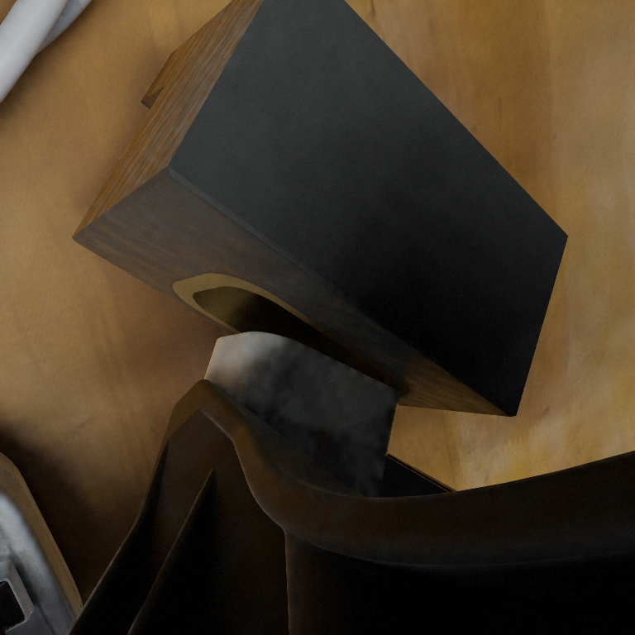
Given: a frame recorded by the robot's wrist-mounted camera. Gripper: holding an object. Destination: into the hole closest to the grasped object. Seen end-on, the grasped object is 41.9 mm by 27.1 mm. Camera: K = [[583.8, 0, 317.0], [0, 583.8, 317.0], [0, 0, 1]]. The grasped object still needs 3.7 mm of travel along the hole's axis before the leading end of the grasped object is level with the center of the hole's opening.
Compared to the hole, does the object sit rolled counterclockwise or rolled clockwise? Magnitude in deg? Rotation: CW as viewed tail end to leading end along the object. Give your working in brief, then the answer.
Across its leading end, its midline runs from (233, 333) to (374, 398)
Matched to the hole, that would run from (232, 334) to (375, 398)
So it's rolled about 1° clockwise
=> Clockwise, 1°
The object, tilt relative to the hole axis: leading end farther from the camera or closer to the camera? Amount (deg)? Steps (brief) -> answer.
If it were straight, the object would be seen about 76° from end-on
It's seen about 76° from end-on
Its tail end leans 76 - 76 = 0°
=> 0°
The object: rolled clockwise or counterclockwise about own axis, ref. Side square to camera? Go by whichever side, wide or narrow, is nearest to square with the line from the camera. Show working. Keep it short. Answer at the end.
Across its leading end, its midline runs from (233, 333) to (374, 398)
Square to the camera, that would run from (221, 345) to (398, 392)
So it's rolled about 34° clockwise
=> Clockwise
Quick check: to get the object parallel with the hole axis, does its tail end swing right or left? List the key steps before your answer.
Leading end at (309, 369)
10 mm back along its center line: (298, 411)
If it were straight, that would be at (292, 409)
The difference has a component of 6.0 px right
At about 4.5 px/mm, that's 6.0 / 4.5 = 1.3 mm
Its tail end leans asin(1.3 / 10) = 7° that way, so its leading end points left
=> Left
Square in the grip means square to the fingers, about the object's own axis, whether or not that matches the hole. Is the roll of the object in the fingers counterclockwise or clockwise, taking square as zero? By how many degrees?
Clockwise, 3°
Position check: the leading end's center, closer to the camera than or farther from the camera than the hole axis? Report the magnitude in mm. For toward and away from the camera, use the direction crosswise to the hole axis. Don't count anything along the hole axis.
Farther, 2.0 mm
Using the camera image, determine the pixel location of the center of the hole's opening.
(291, 341)
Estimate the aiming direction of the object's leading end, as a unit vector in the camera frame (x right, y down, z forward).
[0.25, -0.91, 0.33]
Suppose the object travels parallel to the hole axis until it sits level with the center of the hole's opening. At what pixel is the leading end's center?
(316, 354)
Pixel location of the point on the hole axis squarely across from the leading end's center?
(285, 356)
